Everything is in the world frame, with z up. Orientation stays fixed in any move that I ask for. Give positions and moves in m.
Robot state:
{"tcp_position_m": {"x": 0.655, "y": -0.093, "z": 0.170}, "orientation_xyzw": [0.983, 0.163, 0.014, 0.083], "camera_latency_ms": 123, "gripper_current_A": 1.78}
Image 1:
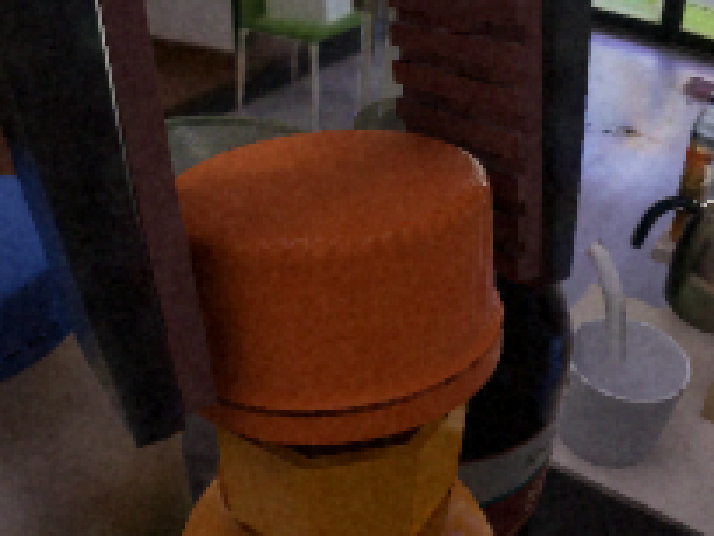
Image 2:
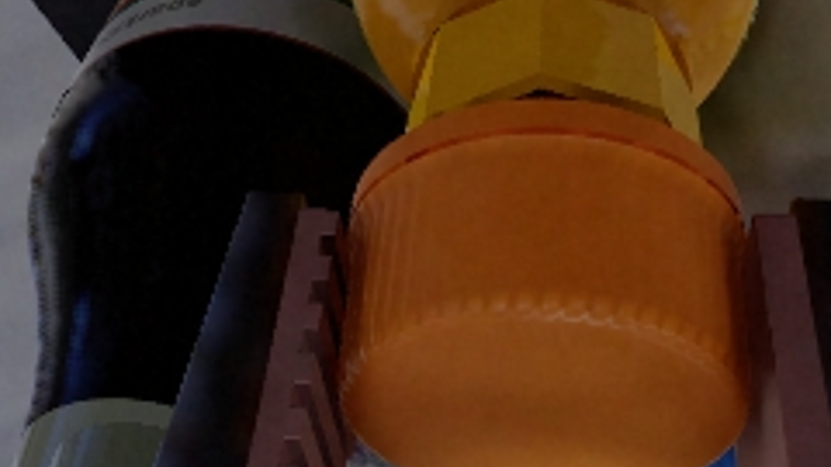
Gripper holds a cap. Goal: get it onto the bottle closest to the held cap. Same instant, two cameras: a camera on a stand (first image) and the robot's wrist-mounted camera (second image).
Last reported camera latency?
123 ms
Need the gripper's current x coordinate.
0.655 m
